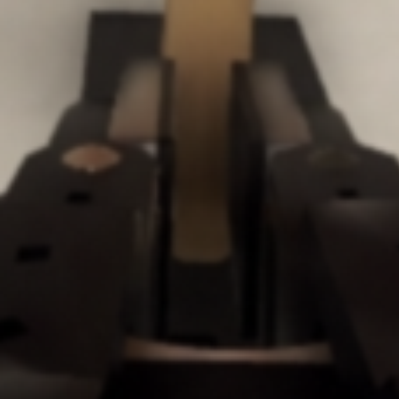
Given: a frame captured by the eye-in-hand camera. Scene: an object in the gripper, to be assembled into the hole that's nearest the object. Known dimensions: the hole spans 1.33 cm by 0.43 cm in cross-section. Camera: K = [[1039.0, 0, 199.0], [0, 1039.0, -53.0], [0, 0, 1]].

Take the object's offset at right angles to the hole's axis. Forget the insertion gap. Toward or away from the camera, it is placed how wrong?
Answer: Too far away from the camera
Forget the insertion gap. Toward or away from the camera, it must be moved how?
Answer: Toward the camera
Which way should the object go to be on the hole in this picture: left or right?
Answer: left
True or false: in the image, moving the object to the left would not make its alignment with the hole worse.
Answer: True
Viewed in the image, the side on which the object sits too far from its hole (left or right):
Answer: Right
